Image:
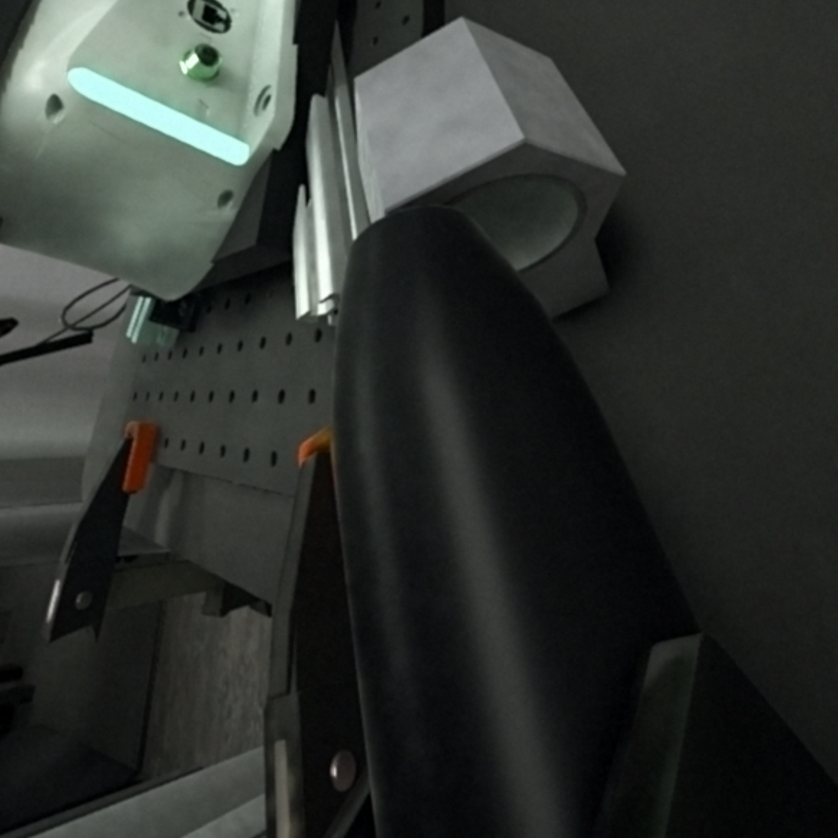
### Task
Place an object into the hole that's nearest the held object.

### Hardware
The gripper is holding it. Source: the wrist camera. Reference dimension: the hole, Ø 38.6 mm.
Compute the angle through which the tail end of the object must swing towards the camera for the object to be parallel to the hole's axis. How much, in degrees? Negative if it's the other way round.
1
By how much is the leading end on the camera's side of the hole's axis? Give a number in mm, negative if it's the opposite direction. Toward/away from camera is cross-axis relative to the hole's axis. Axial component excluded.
26.5
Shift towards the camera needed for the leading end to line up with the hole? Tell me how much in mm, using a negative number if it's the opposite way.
-26.5
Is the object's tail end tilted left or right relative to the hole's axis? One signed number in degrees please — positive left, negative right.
-1
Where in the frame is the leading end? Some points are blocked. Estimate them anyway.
(411, 242)
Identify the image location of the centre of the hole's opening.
(499, 235)
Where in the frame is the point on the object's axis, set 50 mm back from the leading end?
(504, 569)
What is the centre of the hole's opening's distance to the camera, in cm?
13.0 cm
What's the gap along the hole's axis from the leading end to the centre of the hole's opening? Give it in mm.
11.3 mm
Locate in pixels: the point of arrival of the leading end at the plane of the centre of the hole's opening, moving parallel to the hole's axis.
(399, 196)
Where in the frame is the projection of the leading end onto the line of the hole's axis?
(516, 276)
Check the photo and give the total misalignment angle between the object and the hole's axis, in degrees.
1°
